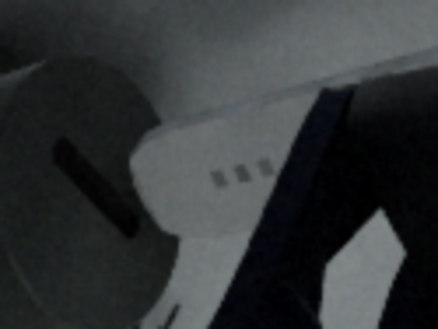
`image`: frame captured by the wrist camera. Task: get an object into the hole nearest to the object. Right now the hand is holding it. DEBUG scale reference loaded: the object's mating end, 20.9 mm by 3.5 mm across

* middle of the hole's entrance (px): (97, 189)
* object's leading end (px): (141, 193)
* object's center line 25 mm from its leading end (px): (267, 163)
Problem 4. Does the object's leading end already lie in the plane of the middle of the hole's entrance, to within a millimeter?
no
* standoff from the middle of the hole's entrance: 4.6 mm
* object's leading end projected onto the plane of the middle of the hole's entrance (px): (119, 199)
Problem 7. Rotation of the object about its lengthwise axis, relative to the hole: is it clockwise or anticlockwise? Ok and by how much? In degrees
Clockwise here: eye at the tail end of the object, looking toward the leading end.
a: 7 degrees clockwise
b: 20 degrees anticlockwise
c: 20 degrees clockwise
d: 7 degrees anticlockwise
c
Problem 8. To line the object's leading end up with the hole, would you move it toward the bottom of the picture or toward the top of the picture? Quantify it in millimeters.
up, 2.5 mm
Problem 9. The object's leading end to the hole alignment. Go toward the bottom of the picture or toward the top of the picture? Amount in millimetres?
up, 2.5 mm
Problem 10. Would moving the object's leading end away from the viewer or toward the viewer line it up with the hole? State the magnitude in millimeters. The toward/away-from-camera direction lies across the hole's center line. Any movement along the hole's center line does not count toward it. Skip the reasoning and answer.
toward, 4.8 mm
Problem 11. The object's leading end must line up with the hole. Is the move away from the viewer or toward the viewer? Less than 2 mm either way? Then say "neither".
toward
